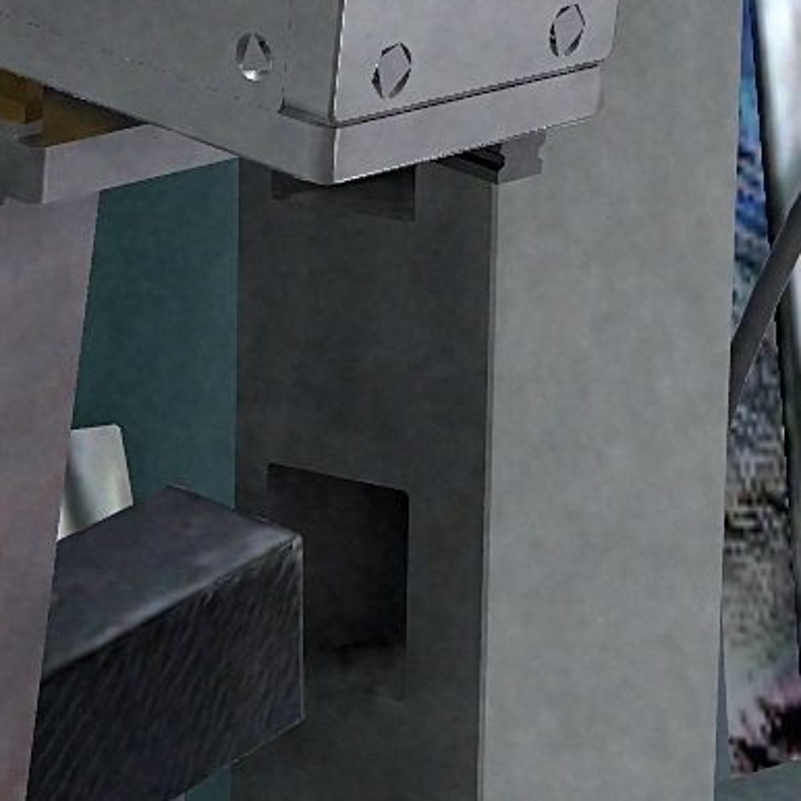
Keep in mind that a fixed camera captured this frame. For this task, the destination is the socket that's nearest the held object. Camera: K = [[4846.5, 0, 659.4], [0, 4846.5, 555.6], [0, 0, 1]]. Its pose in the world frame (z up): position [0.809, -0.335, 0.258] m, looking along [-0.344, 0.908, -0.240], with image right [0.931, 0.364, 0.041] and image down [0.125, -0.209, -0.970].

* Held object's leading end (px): (241, 599)
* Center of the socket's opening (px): (335, 581)
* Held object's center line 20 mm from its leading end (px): (130, 661)
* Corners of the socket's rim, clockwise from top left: (267, 461), (409, 491), (404, 702), (264, 668)
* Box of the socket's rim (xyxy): [264, 461, 409, 702]
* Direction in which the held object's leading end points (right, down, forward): [0.62, -0.37, 0.69]
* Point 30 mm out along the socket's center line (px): (173, 622)
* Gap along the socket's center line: 17.7 mm
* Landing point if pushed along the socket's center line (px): (335, 576)

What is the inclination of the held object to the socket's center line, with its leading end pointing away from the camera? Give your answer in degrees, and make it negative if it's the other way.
-5

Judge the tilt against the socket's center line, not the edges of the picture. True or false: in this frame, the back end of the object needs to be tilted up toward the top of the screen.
True

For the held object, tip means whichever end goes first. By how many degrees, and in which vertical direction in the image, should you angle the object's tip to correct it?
11° down

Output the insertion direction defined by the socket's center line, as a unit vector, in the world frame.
[0.29, 0.96, 0.00]

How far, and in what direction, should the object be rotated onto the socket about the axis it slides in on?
10 degrees counterclockwise

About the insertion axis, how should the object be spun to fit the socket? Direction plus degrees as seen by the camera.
CCW 10°

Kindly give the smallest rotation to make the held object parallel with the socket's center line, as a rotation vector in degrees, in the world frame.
[-12, 4, 1]
